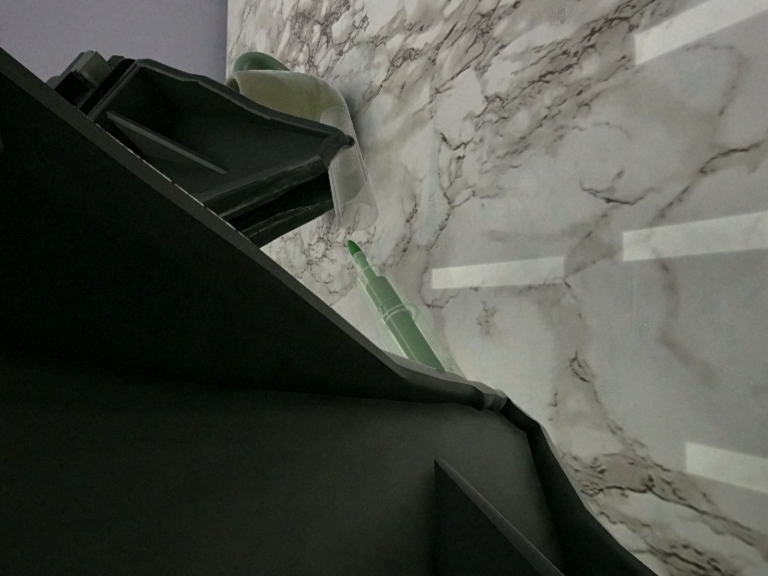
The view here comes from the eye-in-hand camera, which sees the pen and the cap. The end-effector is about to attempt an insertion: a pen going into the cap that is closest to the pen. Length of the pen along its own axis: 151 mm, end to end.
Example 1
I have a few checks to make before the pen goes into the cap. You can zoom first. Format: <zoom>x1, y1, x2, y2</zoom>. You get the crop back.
<zoom>230, 160, 410, 340</zoom>
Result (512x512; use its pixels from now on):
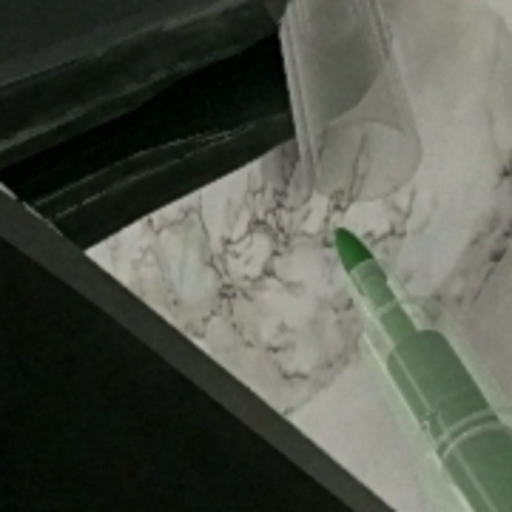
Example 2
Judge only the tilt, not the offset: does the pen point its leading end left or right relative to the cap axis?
left
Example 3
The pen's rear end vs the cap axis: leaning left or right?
right
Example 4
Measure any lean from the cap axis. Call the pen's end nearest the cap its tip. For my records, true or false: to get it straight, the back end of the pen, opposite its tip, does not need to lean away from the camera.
False
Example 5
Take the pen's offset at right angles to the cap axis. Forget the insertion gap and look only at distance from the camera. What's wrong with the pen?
Too close to the camera.
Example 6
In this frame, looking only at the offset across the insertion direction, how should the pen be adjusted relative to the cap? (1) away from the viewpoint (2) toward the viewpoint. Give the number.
1
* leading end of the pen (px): (338, 229)
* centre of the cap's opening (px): (363, 160)
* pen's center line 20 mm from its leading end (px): (439, 390)
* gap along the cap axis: 8 mm
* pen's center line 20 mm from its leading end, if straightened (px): (379, 420)
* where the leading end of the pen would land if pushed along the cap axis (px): (323, 162)
